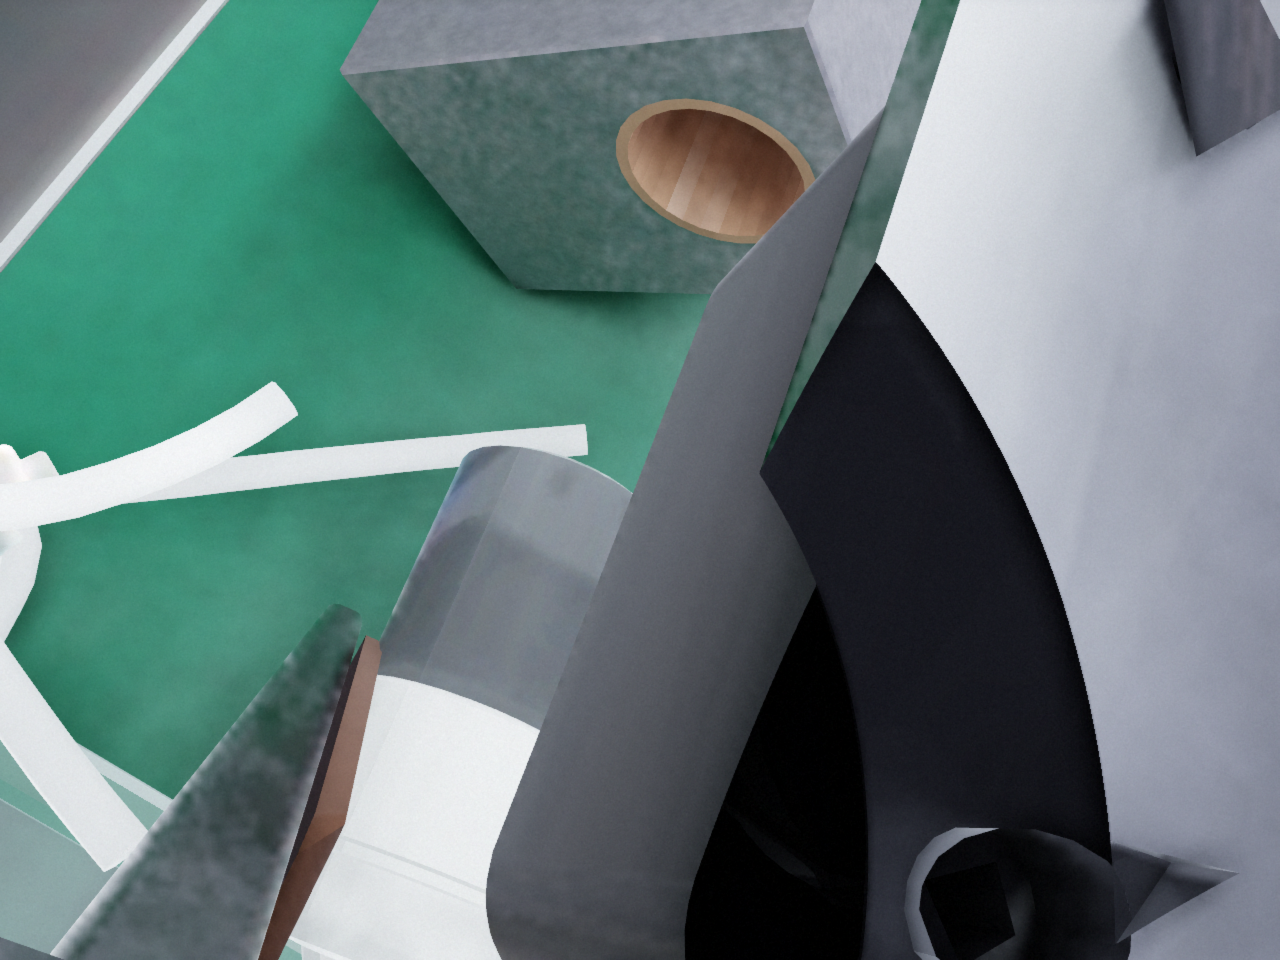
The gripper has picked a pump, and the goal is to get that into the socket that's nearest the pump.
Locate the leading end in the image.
[567, 487]
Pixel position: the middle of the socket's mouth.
[715, 176]
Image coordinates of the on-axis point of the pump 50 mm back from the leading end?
[386, 931]
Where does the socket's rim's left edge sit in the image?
[628, 141]
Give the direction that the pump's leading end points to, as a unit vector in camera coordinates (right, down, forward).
[0.32, -0.85, 0.42]
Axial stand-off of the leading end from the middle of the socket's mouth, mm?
56.5 mm
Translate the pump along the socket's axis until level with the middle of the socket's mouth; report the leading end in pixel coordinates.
[715, 113]
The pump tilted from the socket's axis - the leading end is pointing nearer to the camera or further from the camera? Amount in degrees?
Further, 3.7 degrees
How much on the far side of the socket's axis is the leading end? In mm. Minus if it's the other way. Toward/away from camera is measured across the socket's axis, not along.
-12.6
